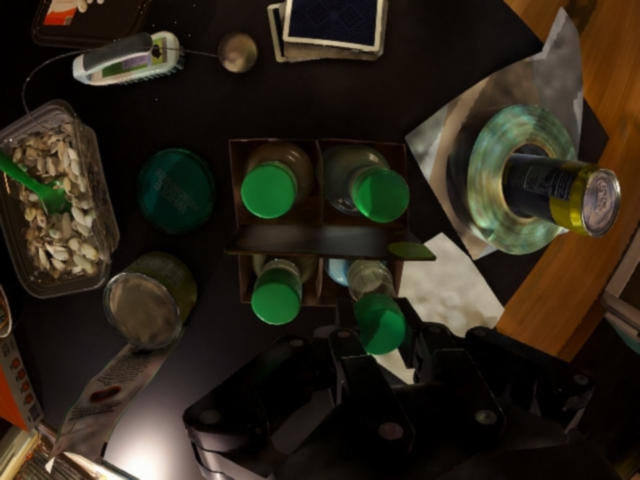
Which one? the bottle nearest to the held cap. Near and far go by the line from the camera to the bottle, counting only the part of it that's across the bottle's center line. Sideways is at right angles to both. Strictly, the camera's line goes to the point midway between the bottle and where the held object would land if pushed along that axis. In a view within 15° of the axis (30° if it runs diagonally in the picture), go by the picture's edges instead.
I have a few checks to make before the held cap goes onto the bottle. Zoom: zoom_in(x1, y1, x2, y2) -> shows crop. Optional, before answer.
zoom_in(320, 260, 420, 360)
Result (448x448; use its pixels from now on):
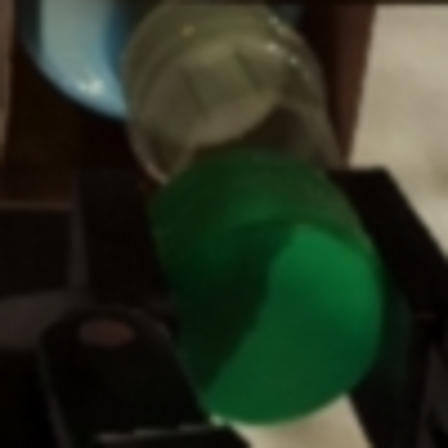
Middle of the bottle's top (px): (258, 170)
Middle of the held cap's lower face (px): (242, 250)
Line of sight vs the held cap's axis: 28 degrees
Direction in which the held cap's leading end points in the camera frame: [-0.02, -0.21, 0.98]
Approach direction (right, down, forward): [-0.07, -0.28, 0.96]
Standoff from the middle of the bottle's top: 9 mm
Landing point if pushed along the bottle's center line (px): (226, 214)
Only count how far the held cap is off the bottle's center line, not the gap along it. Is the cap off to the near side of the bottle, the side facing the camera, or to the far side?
far
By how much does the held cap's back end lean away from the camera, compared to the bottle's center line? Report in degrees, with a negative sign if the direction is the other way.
-5
